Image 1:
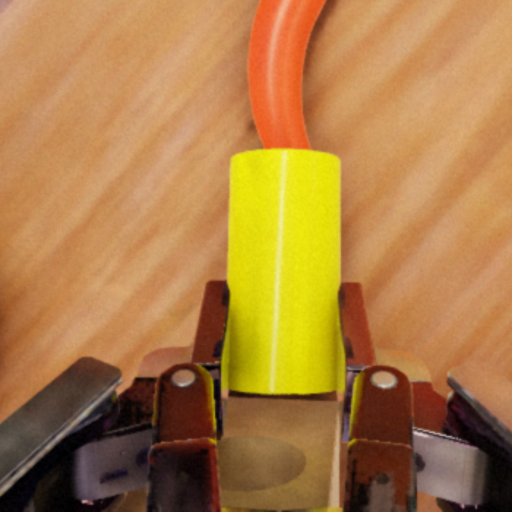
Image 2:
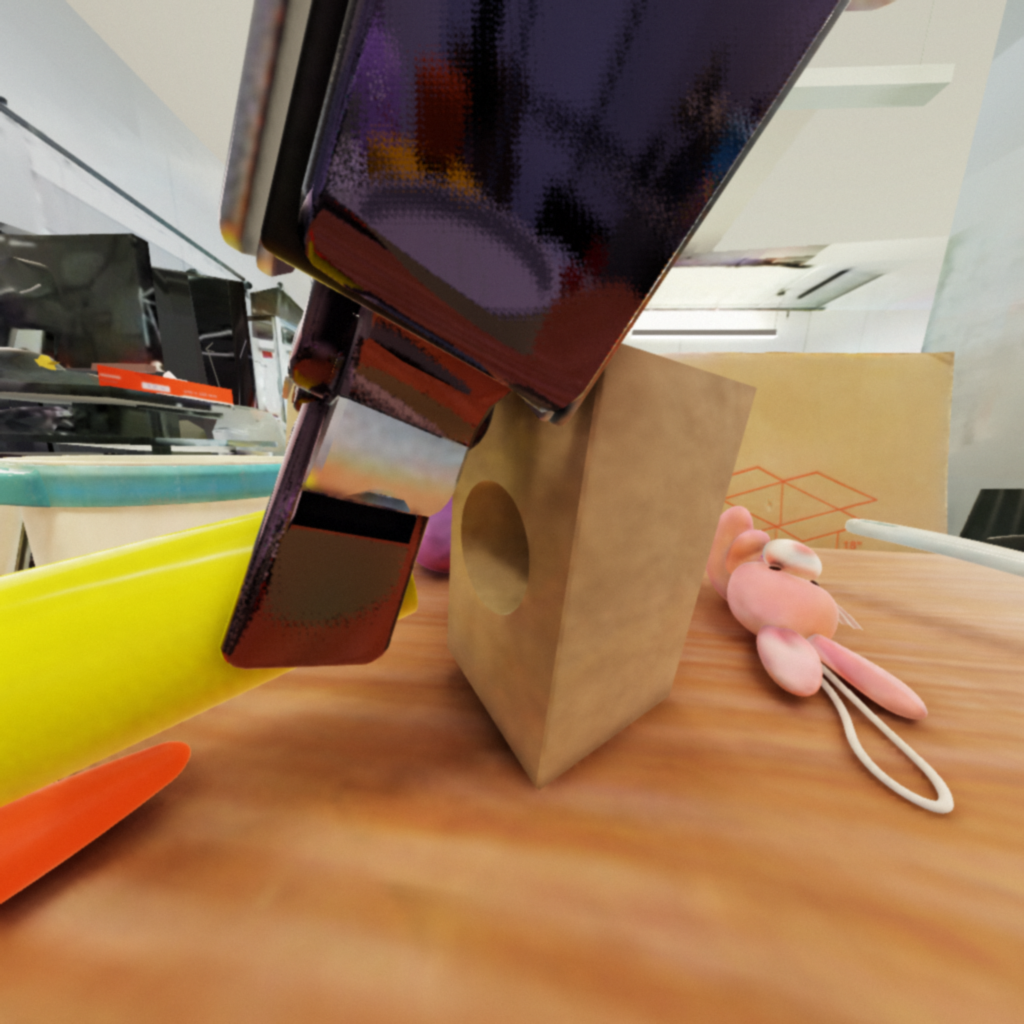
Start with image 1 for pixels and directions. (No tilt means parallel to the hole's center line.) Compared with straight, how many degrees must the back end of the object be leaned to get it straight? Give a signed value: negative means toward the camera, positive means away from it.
-13°

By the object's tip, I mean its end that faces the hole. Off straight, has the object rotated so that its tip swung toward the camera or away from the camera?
Toward the camera

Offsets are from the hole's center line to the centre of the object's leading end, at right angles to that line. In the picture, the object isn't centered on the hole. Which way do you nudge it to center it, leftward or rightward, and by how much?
Leftward, 9.2 mm

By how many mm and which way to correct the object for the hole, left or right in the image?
9.2 mm left
